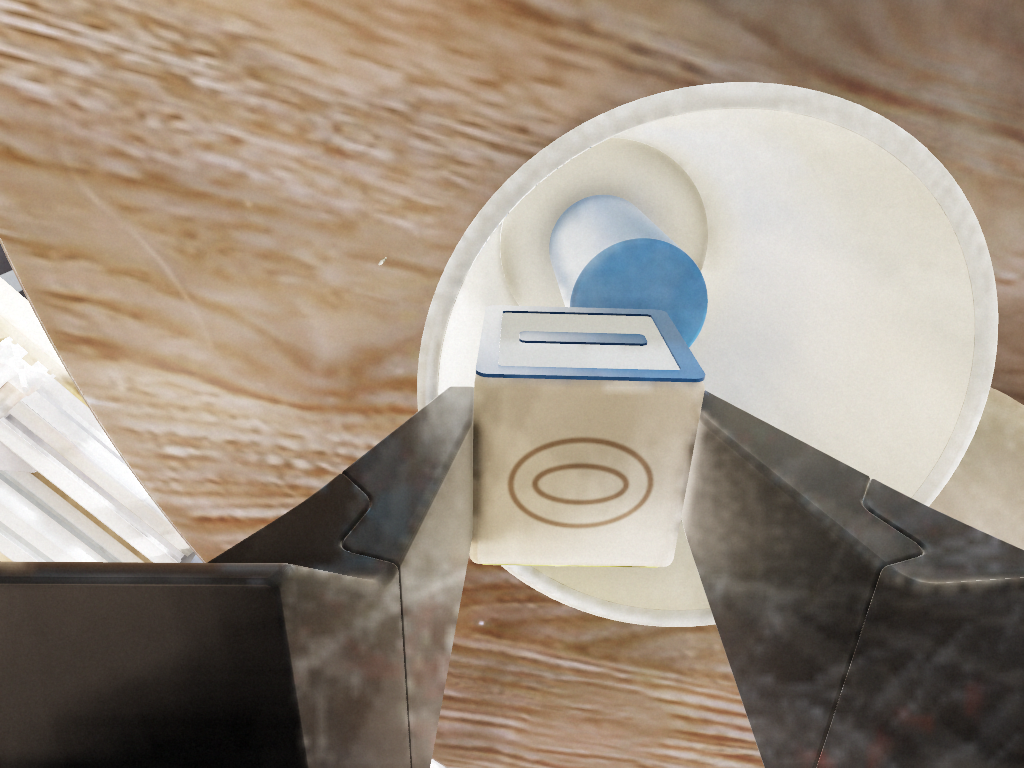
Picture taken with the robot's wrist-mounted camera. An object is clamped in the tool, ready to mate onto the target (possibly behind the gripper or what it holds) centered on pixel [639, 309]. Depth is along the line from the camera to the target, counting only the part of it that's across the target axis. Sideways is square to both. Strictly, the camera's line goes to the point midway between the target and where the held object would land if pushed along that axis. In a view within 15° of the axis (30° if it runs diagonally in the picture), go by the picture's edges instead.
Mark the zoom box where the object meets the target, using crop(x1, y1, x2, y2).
crop(260, 110, 830, 680)
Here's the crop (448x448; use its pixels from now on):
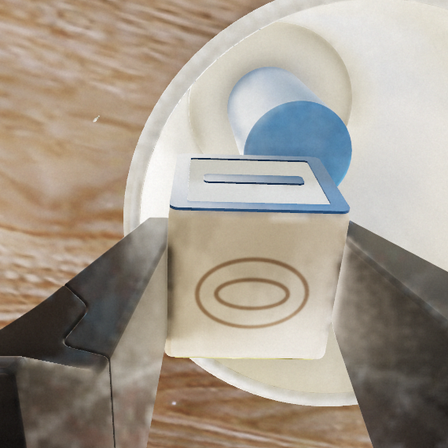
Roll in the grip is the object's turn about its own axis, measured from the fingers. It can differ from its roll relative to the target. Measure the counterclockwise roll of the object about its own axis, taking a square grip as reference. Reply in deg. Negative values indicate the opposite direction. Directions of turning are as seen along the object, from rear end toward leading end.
-1
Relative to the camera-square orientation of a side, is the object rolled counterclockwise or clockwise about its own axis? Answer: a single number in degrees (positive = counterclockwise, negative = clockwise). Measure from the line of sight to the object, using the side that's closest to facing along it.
-14
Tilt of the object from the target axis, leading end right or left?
right
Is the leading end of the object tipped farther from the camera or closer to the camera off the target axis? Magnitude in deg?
3 degrees closer
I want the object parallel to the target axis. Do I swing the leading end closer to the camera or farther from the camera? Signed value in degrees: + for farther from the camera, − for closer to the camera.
+3
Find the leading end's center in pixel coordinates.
(241, 221)
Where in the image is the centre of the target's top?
(298, 156)
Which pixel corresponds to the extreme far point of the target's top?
(317, 203)
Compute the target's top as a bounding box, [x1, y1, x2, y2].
[243, 101, 352, 207]
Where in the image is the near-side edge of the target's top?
(277, 106)
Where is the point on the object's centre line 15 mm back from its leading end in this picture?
(248, 256)
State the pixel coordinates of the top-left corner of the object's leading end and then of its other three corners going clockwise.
(177, 150), (318, 156), (299, 283), (172, 279)
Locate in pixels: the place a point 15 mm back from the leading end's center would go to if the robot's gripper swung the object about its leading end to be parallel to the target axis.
(249, 252)
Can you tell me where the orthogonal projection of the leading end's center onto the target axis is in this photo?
(327, 202)
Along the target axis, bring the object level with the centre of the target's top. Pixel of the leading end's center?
(229, 172)
